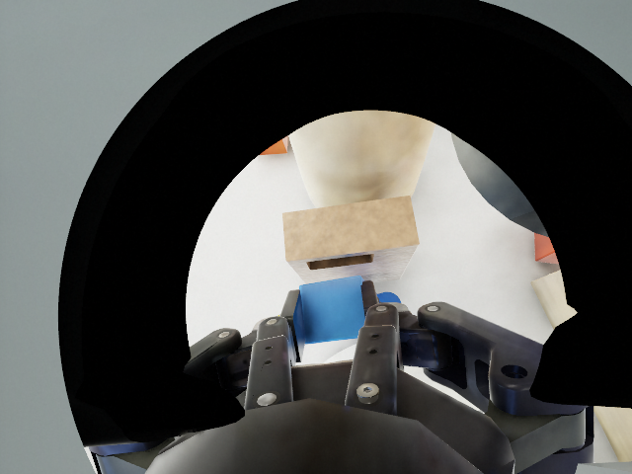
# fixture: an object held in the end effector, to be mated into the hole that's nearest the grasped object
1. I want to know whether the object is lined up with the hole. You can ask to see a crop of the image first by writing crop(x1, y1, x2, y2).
crop(240, 200, 410, 370)
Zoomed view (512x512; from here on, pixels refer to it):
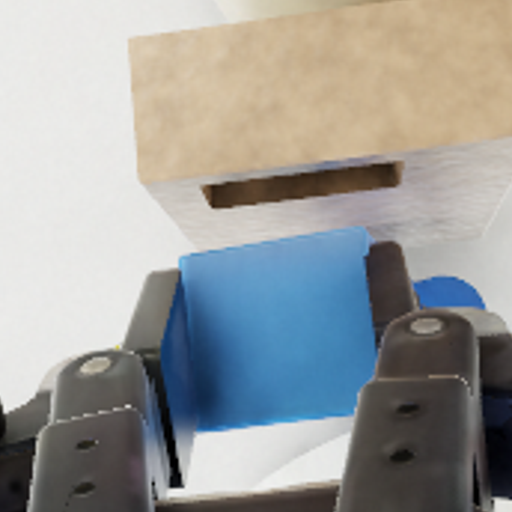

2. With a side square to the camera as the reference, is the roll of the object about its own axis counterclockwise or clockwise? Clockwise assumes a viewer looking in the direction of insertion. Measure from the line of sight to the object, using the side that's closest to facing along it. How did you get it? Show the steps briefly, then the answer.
Across its leading end, its midline runs from (188, 259) to (370, 230)
Square to the camera, that would run from (184, 256) to (371, 233)
So it's rolled about 12° counterclockwise
Final answer: Counterclockwise

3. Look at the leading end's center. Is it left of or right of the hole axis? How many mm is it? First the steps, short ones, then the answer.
Leading end at (277, 245), hole at (303, 186)
Gap along the axis ≈ 11.9 mm
Pushed straight in, it lands at (270, 179)
Its miss has a component of 31.9 px left
Scale that way ≈ 5.51 px/mm
Offset = 31.9 / 5.51 = 5.8 mm
Final answer: Left, 5.8 mm

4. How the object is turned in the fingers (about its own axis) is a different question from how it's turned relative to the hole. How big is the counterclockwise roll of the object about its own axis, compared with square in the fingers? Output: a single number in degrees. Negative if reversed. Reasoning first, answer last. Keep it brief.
Across its leading end, its midline runs from (188, 259) to (370, 230)
Square in the fingers, that would run from (185, 257) to (371, 232)
So it's rolled about 8° counterclockwise
Final answer: 8

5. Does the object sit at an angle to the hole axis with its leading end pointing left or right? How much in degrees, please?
Left, 1°

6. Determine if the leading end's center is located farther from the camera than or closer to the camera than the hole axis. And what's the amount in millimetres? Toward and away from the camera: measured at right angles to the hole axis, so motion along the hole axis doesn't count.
Unclear from this view: probably between 12.0 mm closer and 2.0 mm closer. I'd look again from closer, or from another side.

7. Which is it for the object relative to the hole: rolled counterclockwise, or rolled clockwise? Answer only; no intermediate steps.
Counterclockwise

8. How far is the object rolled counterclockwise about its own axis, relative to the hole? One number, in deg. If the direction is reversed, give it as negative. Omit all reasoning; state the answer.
9
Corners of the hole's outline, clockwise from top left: (196, 185), (404, 159), (401, 186), (212, 210)
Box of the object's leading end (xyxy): [173, 222, 377, 264]
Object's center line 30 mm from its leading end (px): (300, 422)
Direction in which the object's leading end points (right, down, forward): [-0.11, -0.95, 0.29]
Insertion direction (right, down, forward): [-0.10, -0.95, 0.31]
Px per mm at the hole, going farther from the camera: 1.3
